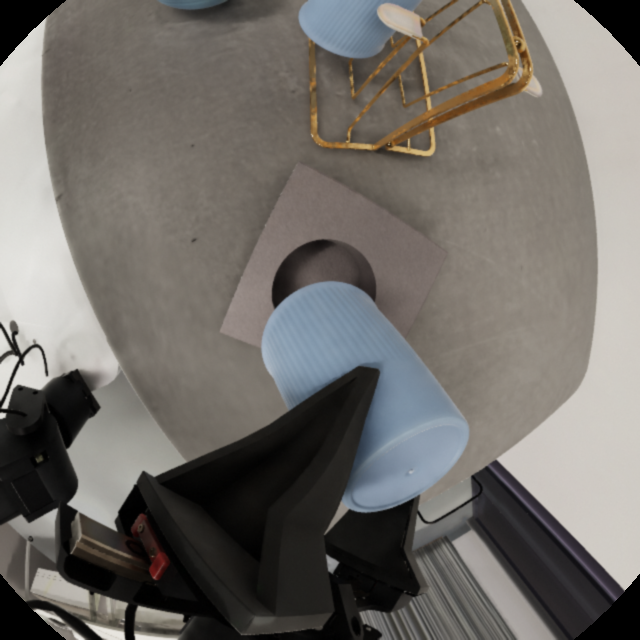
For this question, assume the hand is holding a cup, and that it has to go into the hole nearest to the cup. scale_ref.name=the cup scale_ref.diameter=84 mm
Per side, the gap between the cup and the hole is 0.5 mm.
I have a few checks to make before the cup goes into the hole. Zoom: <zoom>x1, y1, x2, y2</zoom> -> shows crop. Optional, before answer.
<zoom>120, 190, 460, 530</zoom>
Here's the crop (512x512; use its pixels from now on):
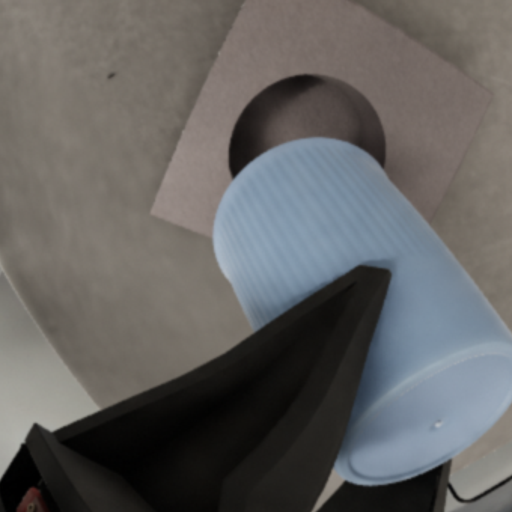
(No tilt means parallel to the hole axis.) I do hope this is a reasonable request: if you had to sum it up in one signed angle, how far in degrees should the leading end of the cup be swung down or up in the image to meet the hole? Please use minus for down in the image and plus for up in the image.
-7.4°
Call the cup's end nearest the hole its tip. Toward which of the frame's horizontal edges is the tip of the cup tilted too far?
Toward the top edge
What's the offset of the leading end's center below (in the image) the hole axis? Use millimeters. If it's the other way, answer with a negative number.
23.9
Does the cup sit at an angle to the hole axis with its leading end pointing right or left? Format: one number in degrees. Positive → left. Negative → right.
4.1
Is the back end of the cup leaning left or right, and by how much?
Right, 4.1°
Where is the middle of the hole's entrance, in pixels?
[310, 156]
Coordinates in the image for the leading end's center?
[308, 229]
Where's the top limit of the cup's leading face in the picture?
[313, 136]
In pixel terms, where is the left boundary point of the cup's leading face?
[212, 240]
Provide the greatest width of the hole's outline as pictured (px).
162 px
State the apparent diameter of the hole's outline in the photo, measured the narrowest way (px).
153 px
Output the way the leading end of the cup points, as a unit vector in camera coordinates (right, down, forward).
[-0.29, -0.40, 0.87]
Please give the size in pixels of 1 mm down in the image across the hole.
1.9
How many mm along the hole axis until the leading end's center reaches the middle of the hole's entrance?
Hard to tell from this far: about 25 to 48 mm. A closer look would settle it.
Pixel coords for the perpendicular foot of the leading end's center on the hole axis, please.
[333, 174]
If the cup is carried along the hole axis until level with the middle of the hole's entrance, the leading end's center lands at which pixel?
[290, 201]
